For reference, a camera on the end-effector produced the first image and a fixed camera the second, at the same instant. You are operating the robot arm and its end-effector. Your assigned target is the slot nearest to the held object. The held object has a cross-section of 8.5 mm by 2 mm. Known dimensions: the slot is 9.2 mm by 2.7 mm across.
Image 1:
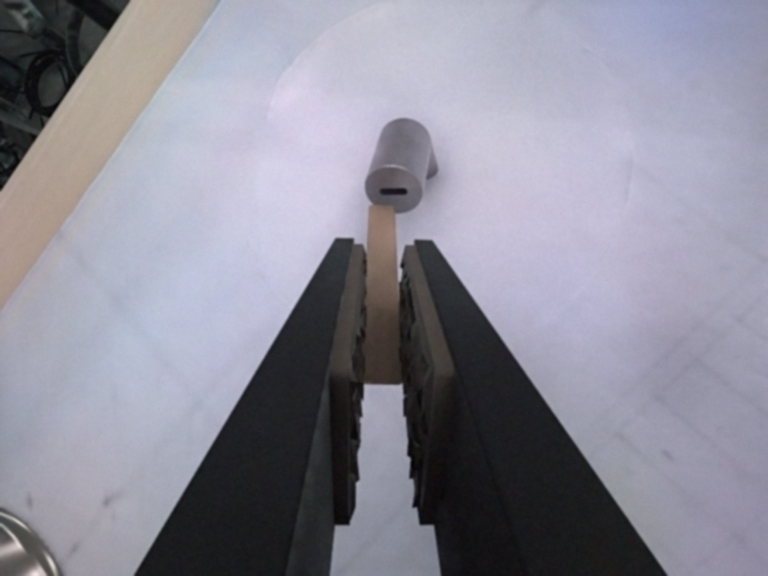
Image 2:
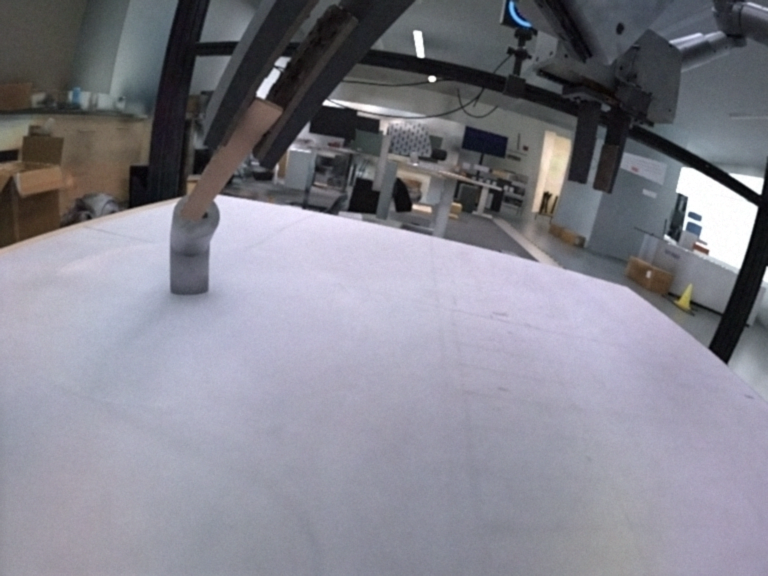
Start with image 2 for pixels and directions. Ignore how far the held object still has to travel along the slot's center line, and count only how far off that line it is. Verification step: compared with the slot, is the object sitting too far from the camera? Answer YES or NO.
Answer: NO

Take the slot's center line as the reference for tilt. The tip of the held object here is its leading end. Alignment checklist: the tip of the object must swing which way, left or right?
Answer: right

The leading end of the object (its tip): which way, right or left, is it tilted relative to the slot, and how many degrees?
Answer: Left, 9°

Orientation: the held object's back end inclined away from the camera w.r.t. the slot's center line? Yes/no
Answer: Yes

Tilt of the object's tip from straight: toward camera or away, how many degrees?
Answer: Toward, 10°

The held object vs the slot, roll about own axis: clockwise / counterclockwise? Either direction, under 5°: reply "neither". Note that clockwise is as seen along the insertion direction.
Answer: Clockwise

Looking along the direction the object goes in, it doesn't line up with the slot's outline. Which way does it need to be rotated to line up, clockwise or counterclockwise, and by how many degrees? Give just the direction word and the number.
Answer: counterclockwise 12

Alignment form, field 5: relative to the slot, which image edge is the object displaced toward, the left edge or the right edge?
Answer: Left edge

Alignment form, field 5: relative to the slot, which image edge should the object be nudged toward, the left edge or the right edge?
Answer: Right edge

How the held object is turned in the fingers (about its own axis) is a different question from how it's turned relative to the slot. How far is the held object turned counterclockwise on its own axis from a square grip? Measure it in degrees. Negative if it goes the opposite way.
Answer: -2
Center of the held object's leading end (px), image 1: [381, 206]
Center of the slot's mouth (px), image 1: [393, 191]
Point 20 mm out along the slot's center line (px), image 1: [382, 236]
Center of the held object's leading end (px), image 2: [188, 218]
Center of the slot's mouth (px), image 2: [196, 215]
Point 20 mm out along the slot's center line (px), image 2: [203, 193]
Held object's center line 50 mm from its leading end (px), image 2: [245, 135]
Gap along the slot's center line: 0.40 cm
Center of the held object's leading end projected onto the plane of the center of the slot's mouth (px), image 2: [187, 221]
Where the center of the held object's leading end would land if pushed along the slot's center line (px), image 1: [383, 198]

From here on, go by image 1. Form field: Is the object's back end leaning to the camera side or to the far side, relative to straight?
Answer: The back end leans 11° to the camera side.

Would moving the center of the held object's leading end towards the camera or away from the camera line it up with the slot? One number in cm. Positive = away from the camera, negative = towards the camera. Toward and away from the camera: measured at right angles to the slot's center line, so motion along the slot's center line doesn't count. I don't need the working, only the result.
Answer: -0.39

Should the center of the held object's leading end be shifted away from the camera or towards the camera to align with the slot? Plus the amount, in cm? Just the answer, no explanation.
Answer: Towards, 0.39 cm
